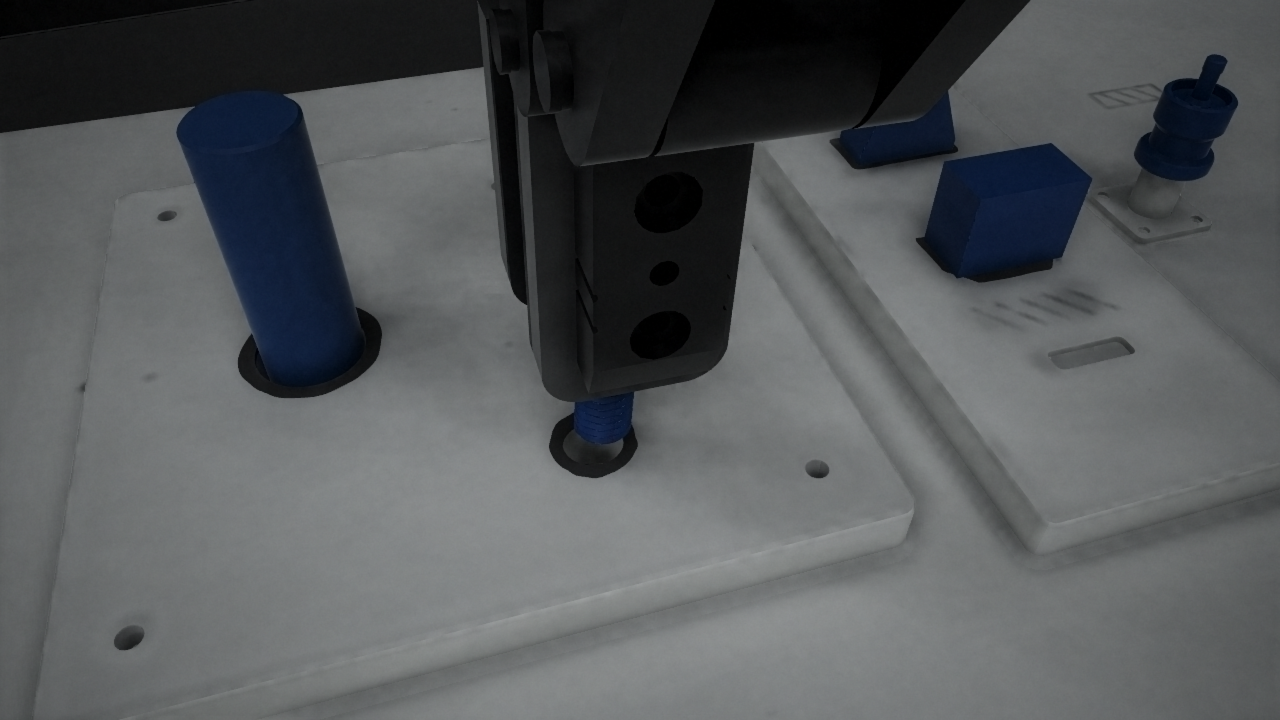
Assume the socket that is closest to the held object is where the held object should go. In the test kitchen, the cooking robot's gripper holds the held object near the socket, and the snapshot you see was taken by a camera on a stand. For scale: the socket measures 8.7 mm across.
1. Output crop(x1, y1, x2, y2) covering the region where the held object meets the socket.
crop(530, 380, 660, 510)
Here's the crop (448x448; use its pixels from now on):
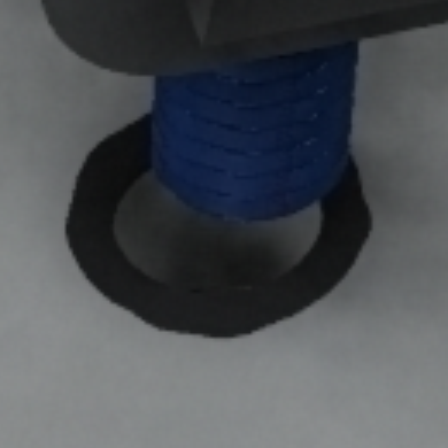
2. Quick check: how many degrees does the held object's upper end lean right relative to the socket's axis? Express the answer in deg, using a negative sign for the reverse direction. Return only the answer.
4
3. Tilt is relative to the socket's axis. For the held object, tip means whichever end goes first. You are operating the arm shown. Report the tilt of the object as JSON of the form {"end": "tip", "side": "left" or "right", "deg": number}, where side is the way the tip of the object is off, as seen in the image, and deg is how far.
{"end": "tip", "side": "left", "deg": 4}
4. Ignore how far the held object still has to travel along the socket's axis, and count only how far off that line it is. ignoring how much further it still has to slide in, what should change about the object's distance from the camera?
make it farther
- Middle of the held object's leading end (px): (249, 152)
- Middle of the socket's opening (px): (217, 211)
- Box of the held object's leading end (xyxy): [150, 82, 348, 225]
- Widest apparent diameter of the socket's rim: 212 px
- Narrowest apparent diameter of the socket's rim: 158 px
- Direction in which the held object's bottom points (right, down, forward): [-0.08, 0.74, 0.67]
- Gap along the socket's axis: 5.8 mm
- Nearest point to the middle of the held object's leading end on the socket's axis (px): (212, 118)
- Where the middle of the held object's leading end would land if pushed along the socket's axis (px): (253, 246)
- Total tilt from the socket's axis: 5°
